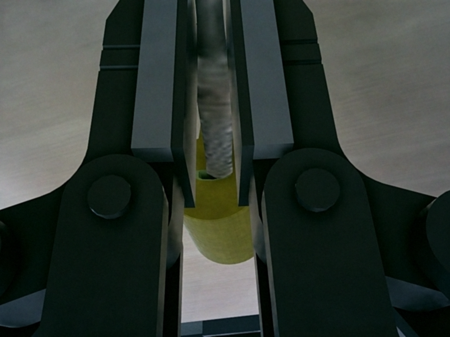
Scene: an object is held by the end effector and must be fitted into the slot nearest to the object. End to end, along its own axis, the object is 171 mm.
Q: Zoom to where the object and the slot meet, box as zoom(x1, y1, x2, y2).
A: zoom(150, 100, 270, 220)
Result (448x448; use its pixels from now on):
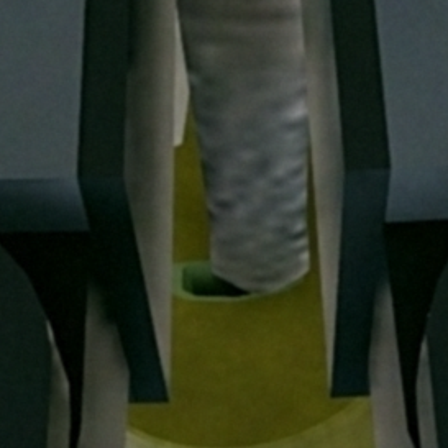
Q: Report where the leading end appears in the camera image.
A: (261, 285)
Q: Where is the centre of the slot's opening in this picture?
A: (236, 279)
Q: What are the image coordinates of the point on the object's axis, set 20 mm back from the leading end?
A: (257, 209)
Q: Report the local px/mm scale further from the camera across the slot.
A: 8.1
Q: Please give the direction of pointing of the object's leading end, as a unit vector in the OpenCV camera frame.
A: [0.01, 0.36, 0.93]
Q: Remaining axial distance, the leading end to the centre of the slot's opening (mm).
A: 2 mm
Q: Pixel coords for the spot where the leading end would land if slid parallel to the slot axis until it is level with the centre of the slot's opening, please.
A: (265, 296)
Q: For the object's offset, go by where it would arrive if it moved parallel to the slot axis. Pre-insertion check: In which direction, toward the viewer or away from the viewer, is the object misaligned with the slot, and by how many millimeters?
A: Toward the viewer, 3 mm
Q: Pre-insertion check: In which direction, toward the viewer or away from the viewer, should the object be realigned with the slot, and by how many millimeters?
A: Away from the viewer, 3 mm
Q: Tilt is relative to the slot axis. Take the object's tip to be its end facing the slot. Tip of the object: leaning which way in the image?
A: Left
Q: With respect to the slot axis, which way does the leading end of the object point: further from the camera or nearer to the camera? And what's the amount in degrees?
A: 13° further
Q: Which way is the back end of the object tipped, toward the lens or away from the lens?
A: Toward the lens
